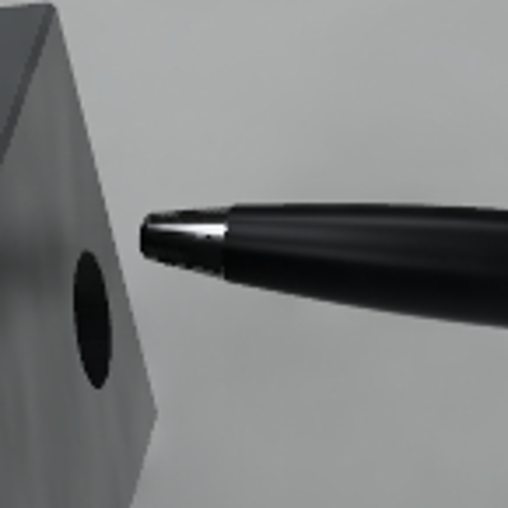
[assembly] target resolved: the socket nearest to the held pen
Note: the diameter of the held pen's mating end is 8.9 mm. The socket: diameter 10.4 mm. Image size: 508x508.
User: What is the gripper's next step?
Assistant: Tilt the held pen's back end 11° toward the top of the picture, pivoting on its leading end. Move the held pen 6 mm toward the bottom of the picture and 4 mm nearer to the camera. Then slide it straight in.
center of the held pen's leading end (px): [142, 235]
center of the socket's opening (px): [92, 319]
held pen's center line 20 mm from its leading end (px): [404, 260]
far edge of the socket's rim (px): [110, 317]
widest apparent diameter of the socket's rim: 139 px
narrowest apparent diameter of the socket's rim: 36 px
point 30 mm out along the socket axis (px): [489, 283]
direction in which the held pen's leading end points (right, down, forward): [-0.95, -0.10, 0.29]
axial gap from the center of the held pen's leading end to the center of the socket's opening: 3 mm
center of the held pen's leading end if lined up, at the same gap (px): [137, 315]
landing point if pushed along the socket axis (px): [98, 239]
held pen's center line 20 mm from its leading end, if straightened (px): [404, 210]
